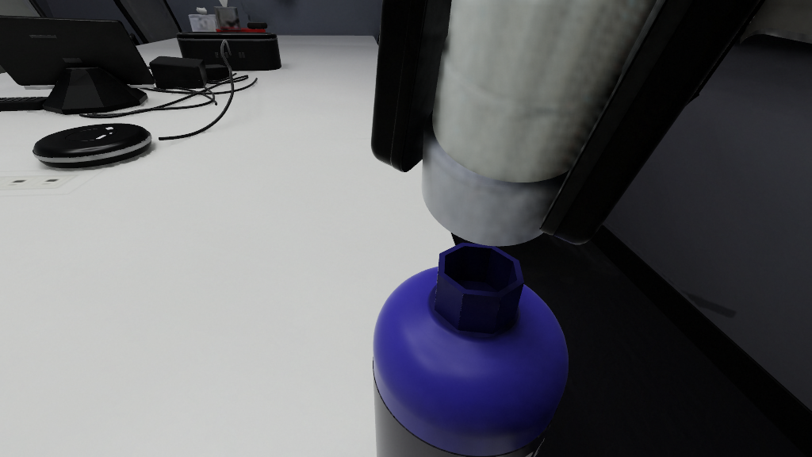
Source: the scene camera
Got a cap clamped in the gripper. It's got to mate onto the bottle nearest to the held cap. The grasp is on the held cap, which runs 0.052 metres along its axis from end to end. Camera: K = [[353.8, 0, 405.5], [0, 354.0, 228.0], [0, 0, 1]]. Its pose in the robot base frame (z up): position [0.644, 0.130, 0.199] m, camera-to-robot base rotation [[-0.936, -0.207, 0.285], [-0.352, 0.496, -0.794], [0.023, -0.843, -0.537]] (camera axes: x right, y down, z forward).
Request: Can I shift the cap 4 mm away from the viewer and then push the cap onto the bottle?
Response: No. Swing the cap's top 4.9° to the left and 24.4° away from the viewer, pivoting on its bottom. Then make that move, and guide it straight on.

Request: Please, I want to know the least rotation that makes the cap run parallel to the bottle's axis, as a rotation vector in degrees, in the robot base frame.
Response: [24, 7, 0]

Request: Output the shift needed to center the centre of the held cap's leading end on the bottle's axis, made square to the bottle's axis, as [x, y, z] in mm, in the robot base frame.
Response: [-0.3, -4.0, 0.0]

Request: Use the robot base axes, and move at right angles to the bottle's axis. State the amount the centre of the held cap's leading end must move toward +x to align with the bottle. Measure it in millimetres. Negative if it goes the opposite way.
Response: 0

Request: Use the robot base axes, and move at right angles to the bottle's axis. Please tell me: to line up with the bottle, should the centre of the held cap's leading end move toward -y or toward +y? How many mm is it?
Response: 4 mm -y
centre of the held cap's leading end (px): (489, 188)
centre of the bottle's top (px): (479, 267)
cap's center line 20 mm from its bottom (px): (517, 95)
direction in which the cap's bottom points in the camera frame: [0.01, 0.54, 0.84]
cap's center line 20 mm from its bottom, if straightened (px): (508, 71)
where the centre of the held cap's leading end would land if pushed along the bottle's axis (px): (474, 277)
